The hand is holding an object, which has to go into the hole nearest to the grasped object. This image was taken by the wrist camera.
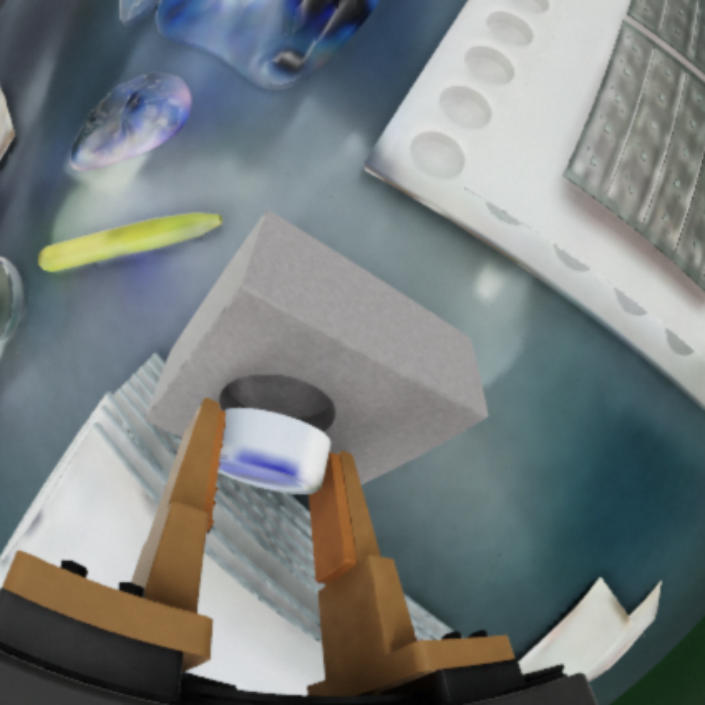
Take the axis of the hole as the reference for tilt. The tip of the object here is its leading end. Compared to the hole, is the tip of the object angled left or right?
Right.
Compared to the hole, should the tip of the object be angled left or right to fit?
Left.
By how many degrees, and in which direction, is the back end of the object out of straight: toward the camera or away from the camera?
13°, away from the camera
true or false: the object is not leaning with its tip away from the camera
true
